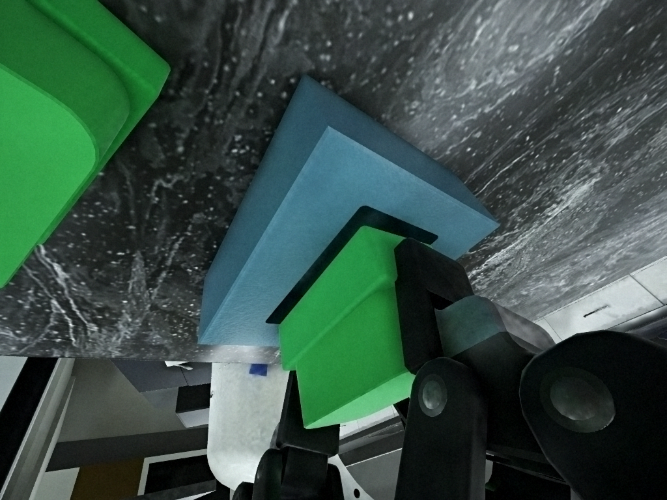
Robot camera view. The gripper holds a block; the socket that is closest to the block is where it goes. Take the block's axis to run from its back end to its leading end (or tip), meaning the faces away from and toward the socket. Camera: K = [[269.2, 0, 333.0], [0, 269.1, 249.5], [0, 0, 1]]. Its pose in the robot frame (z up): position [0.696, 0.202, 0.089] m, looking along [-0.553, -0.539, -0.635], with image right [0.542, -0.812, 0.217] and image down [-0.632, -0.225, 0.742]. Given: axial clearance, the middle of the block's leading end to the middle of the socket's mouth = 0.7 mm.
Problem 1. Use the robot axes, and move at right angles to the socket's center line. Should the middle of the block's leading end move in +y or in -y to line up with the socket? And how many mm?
3 mm +y
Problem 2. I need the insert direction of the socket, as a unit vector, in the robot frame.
[0.00, 0.00, -1.00]
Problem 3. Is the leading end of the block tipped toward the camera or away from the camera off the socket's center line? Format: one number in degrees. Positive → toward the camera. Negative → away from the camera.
+1
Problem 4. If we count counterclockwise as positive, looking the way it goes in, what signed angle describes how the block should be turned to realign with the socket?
-3°
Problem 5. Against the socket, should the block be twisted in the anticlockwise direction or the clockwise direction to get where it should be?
clockwise
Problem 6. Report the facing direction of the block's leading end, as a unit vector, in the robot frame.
[0.01, 0.02, -1.00]
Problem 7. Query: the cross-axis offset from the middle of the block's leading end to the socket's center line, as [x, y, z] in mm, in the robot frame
[2.4, 3.0, 0.0]
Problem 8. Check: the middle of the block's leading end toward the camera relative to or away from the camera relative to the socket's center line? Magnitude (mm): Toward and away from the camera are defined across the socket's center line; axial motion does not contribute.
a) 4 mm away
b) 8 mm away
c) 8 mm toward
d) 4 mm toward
a
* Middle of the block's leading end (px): [347, 290]
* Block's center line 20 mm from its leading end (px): [362, 339]
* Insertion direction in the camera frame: [-0.22, -0.74, 0.63]
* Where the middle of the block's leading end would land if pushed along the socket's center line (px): [346, 288]
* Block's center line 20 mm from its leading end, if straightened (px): [361, 339]
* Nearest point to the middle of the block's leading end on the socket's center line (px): [344, 285]
